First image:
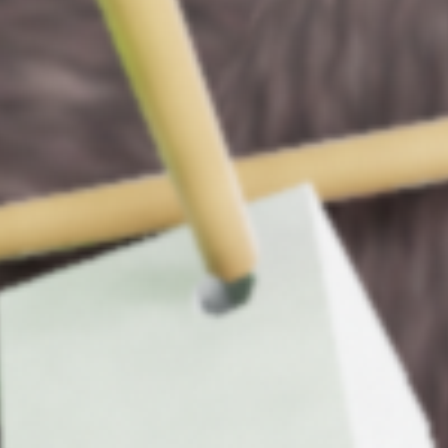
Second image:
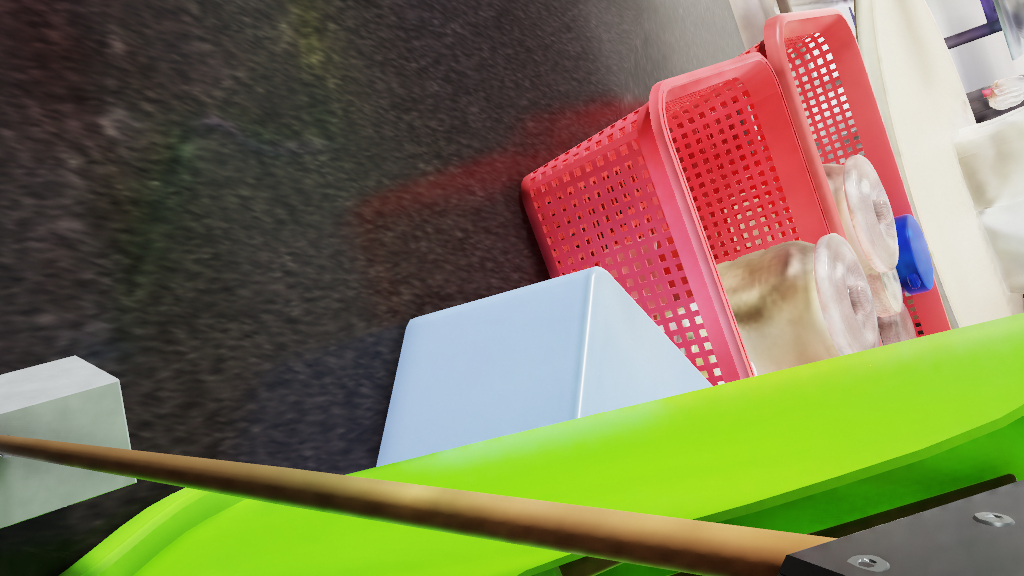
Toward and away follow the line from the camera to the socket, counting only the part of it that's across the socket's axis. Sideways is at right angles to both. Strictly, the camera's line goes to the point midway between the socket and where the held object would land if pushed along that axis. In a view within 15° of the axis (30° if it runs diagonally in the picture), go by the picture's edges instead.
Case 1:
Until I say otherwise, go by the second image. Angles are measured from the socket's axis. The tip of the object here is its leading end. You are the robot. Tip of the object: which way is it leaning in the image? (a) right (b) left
b
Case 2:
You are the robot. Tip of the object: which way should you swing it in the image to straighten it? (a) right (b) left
a
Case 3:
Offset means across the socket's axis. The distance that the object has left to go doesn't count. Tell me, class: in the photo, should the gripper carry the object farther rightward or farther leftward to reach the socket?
It should carry it farther rightward.
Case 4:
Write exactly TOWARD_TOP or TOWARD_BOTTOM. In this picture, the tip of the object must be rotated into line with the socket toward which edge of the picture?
TOWARD_TOP
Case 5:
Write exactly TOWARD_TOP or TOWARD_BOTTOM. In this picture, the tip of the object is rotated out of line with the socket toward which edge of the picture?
TOWARD_BOTTOM
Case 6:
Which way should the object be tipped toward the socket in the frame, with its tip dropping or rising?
rising
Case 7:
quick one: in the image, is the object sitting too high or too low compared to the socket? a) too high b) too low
a
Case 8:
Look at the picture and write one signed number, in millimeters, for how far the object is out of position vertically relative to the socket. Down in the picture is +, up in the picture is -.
-1.4 mm
